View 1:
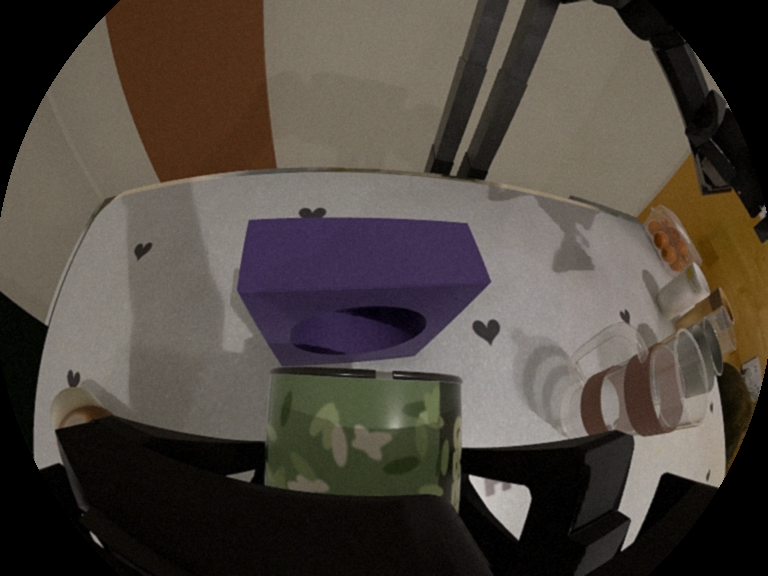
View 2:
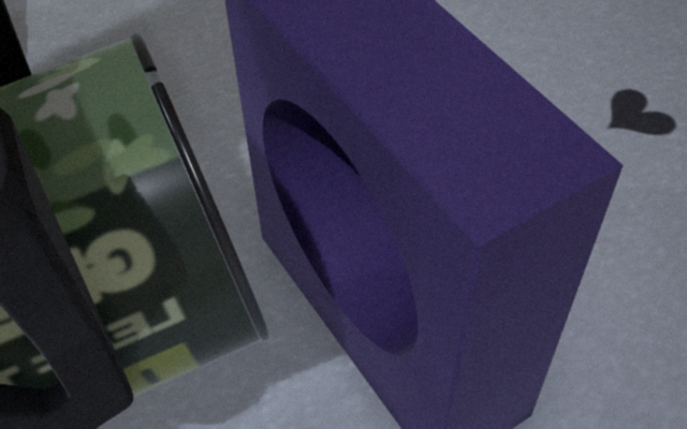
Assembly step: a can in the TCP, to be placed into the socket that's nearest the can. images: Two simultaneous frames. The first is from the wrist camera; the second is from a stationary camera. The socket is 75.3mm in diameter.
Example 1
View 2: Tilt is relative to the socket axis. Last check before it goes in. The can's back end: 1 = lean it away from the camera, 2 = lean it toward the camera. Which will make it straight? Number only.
2
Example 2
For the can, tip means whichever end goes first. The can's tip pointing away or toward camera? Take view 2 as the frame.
toward
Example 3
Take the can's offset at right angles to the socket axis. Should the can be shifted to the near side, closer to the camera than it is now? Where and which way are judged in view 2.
No
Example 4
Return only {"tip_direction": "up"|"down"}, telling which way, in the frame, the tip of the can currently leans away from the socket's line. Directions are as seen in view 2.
{"tip_direction": "down"}
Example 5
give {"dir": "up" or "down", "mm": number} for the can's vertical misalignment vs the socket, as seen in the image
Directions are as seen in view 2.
{"dir": "up", "mm": 23}
